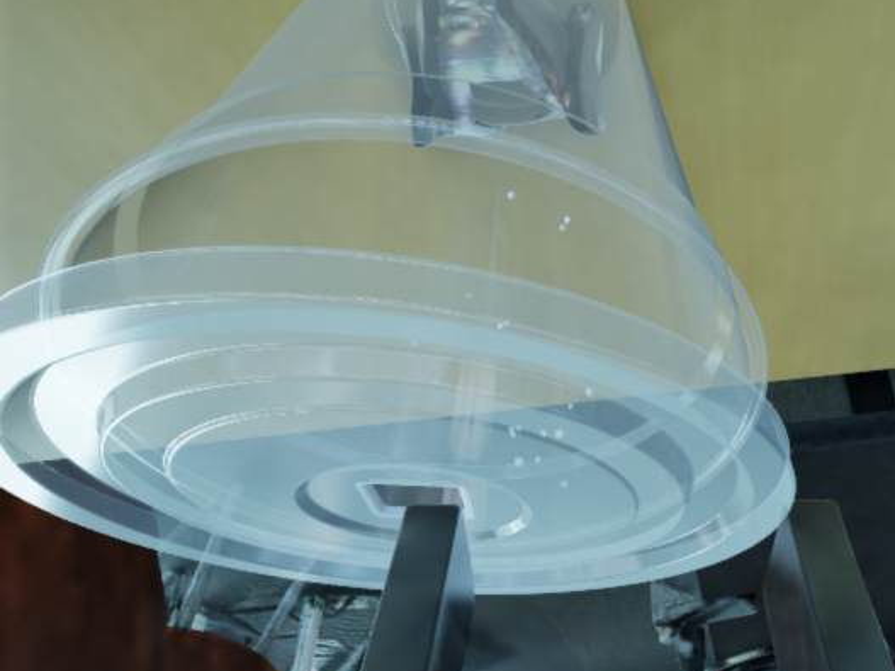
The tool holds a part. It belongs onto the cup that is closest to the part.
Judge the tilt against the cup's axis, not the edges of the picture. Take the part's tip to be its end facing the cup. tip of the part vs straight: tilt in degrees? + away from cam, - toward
-9°
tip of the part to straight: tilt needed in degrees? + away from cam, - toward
+9°
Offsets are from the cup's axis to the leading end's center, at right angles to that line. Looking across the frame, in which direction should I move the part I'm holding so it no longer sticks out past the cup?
To the right.
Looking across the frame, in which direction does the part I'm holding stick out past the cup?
To the left.
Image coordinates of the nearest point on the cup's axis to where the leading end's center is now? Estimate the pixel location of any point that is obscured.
(427, 473)
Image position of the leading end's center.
(422, 474)
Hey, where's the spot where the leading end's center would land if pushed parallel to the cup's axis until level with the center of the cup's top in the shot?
(432, 413)
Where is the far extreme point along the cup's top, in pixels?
(415, 553)
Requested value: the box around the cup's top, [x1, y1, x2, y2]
[35, 122, 765, 555]
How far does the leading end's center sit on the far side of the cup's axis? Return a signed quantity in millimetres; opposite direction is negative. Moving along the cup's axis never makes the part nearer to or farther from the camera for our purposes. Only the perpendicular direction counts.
0.4
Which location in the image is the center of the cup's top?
(436, 413)
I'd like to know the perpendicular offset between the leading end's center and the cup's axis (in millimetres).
0.7 mm
